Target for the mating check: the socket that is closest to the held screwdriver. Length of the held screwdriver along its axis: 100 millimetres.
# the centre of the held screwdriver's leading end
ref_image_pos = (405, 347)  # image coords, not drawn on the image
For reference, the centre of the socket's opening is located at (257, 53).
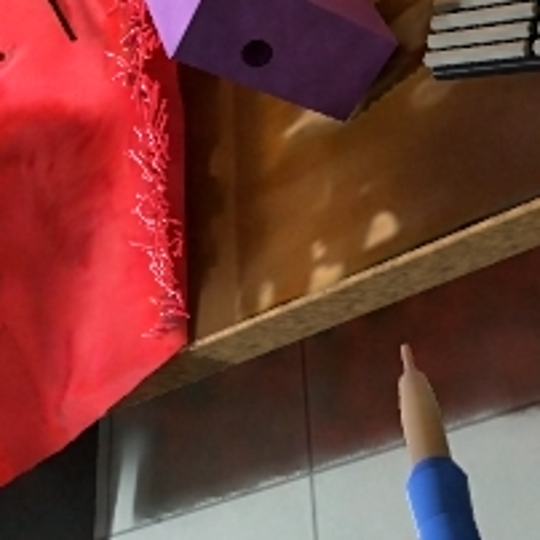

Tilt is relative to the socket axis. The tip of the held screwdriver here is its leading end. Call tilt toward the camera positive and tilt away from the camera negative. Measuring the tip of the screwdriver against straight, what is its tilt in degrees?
-11°
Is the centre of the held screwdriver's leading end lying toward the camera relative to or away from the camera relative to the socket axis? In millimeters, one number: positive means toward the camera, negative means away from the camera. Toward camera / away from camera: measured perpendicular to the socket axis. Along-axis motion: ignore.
0.5
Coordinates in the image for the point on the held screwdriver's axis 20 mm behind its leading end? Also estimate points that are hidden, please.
(425, 433)
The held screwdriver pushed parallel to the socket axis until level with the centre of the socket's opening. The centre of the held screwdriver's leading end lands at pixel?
(255, 52)
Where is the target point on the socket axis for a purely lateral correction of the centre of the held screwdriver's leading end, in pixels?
(406, 348)
